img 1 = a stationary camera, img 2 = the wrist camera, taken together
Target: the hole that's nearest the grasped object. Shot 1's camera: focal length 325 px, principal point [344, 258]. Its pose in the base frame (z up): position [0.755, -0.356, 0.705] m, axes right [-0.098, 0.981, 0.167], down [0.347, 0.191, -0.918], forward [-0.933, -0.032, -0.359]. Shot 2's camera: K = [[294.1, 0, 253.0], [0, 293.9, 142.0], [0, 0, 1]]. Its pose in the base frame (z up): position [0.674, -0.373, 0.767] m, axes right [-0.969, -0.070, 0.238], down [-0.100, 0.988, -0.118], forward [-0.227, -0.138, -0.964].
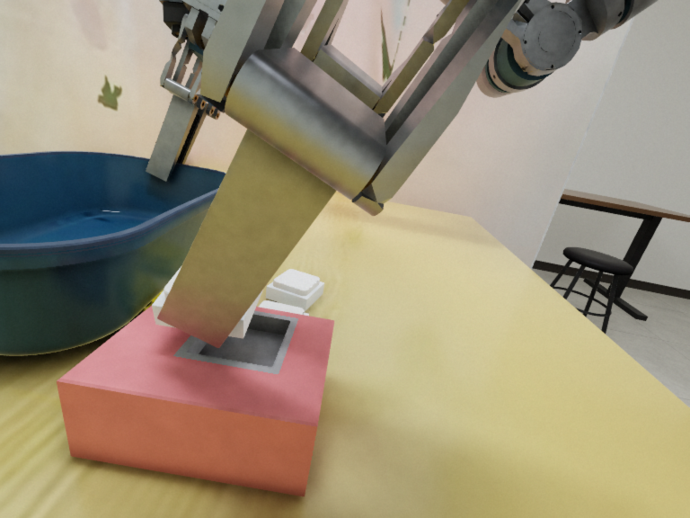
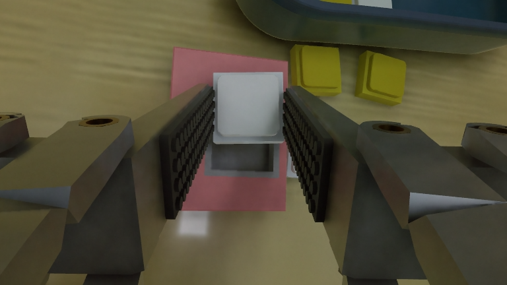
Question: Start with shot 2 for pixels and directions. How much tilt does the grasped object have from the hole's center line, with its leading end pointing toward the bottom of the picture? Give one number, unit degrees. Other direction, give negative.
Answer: -1
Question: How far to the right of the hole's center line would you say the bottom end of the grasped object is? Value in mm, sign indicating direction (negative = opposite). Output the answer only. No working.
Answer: -0.7
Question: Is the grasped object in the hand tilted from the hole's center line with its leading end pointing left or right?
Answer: right
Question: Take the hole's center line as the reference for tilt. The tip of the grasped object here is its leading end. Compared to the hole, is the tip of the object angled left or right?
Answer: Right.
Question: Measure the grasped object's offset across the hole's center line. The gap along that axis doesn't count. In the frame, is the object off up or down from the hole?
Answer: up
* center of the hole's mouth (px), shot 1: [244, 334]
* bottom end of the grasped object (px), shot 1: [216, 302]
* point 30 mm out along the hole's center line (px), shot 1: [248, 269]
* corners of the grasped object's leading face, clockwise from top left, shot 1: [193, 272], [265, 284], [243, 339], [155, 324]
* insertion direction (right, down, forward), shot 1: [-0.17, 0.92, 0.36]
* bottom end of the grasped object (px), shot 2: [248, 110]
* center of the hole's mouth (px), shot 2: [243, 139]
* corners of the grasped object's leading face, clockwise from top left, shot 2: [215, 79], [280, 78], [282, 143], [215, 144]
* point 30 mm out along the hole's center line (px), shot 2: [258, 129]
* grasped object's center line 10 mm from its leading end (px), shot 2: [248, 106]
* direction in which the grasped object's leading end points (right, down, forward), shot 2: [-0.01, 0.10, 0.99]
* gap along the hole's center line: 13.5 mm
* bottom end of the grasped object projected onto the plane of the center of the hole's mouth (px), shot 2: [242, 116]
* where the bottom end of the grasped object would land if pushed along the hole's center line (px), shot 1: [215, 331]
